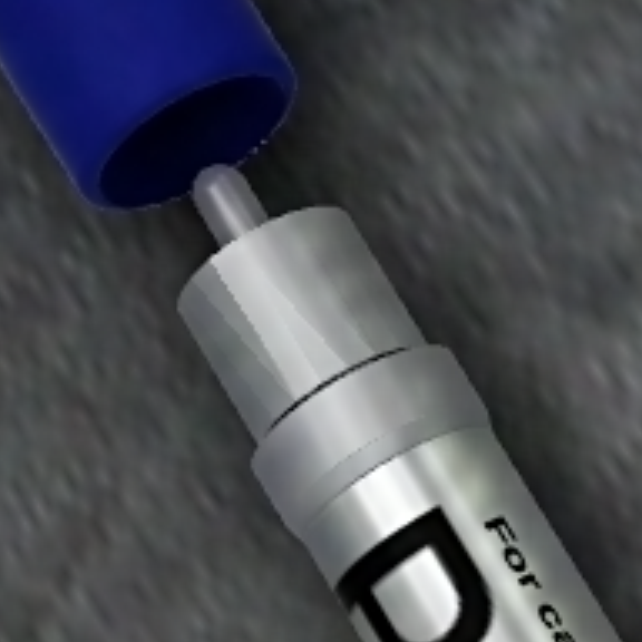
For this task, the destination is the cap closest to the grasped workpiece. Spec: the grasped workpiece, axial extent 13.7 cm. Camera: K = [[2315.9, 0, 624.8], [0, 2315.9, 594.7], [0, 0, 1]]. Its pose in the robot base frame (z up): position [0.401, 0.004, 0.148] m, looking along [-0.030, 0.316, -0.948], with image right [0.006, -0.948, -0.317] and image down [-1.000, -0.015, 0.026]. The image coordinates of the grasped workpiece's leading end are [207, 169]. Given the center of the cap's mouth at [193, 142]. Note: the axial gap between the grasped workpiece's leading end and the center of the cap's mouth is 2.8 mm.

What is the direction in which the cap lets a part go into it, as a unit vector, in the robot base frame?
[0.83, 0.56, 0.01]
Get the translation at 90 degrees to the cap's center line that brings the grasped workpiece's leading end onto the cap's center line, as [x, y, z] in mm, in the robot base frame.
[-0.2, 0.3, -1.6]
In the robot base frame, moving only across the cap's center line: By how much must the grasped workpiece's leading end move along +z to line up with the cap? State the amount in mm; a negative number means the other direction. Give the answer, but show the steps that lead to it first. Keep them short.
Move right ≈ 0.2 mm, along [0.53, -0.78, -0.34]
Move to the far side ≈ 1.6 mm, along [-0.18, 0.28, -0.94]
z: 0.2 × -0.34 + 1.6 × -0.94 = -1.6 mm
Answer: -1.6
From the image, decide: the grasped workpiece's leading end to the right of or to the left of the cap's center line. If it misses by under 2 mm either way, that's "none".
none
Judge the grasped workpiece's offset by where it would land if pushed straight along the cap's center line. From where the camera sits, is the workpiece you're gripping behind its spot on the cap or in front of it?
In front
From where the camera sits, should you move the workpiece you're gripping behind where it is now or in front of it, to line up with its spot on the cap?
Behind
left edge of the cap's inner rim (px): [101, 197]
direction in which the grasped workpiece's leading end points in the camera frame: [-0.52, -0.84, 0.16]
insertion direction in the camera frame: [-0.53, -0.84, 0.14]
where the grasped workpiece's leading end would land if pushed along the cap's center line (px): [185, 135]
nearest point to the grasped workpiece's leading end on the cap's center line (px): [214, 176]
